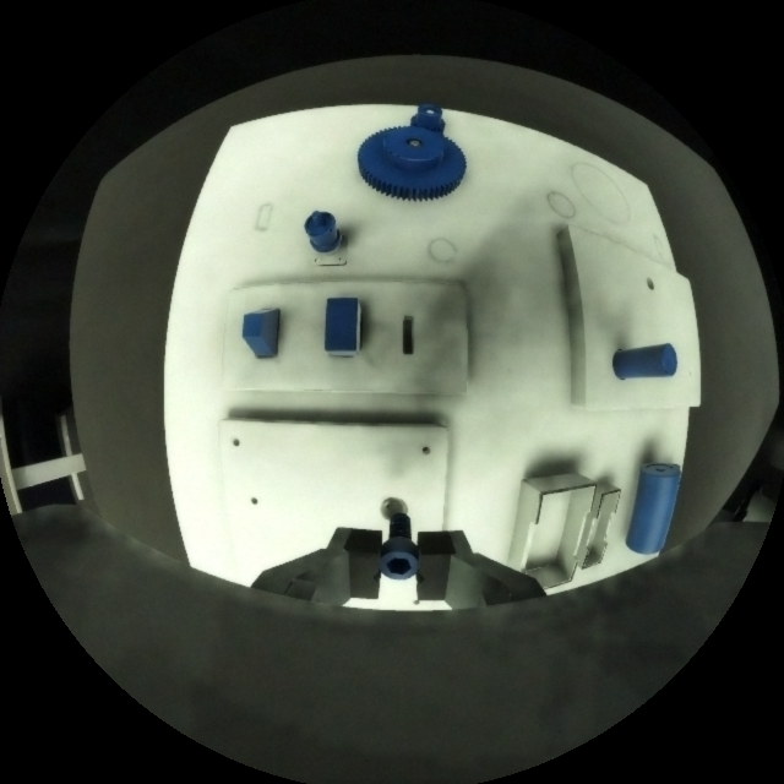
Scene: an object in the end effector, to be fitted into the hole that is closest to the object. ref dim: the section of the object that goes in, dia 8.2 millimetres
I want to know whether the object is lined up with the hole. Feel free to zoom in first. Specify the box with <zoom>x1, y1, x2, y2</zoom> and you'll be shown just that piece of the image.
<zoom>320, 460, 450, 590</zoom>
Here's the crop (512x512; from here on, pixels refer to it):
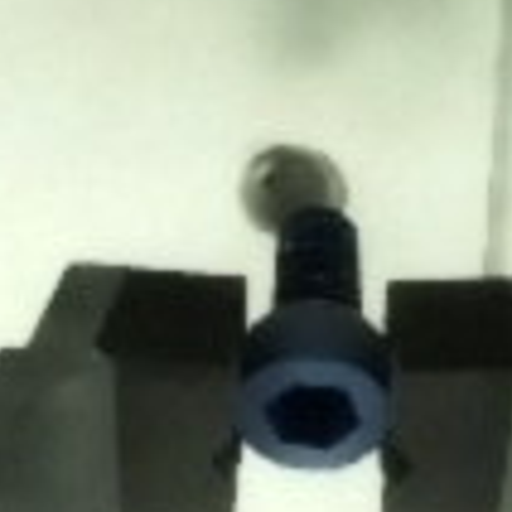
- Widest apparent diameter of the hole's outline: 76 px
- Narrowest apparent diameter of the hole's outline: 66 px
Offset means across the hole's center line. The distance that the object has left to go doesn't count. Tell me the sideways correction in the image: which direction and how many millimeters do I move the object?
Left, 2.1 mm
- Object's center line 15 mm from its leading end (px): (314, 323)
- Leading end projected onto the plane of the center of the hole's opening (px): (308, 163)
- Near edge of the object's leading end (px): (314, 203)
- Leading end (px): (318, 238)
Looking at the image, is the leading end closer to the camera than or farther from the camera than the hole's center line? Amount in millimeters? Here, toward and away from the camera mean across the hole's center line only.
4.1 mm closer
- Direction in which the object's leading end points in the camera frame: [0.05, -0.08, 1.00]
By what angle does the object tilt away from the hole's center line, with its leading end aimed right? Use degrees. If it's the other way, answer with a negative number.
4.9
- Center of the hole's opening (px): (294, 196)
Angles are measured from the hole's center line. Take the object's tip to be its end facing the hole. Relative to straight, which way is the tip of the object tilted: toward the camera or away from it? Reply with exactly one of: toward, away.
toward
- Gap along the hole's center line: 19.1 mm
